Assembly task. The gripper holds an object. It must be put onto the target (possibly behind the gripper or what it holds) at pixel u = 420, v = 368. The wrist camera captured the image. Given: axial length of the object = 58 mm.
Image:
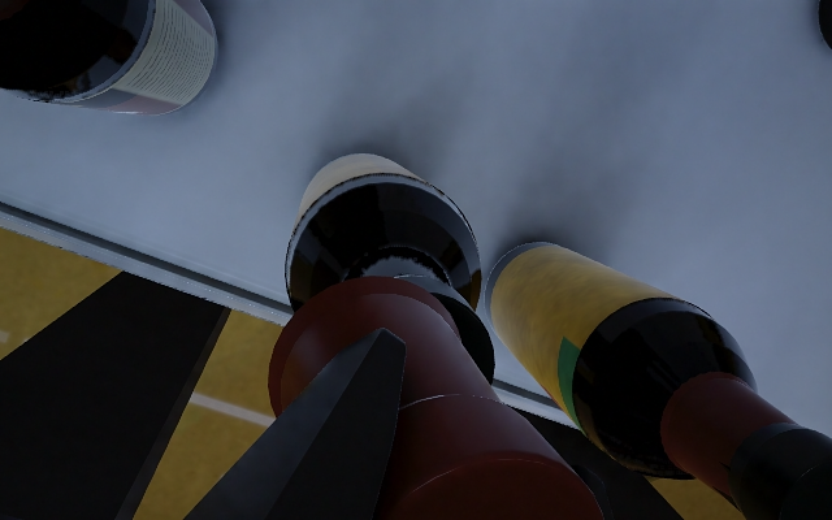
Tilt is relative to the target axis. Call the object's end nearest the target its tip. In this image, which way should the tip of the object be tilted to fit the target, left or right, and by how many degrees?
Right, 8 degrees
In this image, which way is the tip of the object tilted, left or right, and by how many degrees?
Left, 8 degrees
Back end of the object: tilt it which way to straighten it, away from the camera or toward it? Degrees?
Toward the camera, 6°
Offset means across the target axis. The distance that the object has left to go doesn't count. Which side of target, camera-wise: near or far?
Near.
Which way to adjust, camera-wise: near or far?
Far.
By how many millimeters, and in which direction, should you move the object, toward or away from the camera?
8.2 mm away from the camera
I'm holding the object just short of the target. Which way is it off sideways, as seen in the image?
Left.
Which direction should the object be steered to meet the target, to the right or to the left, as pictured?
It should be steered to the right.
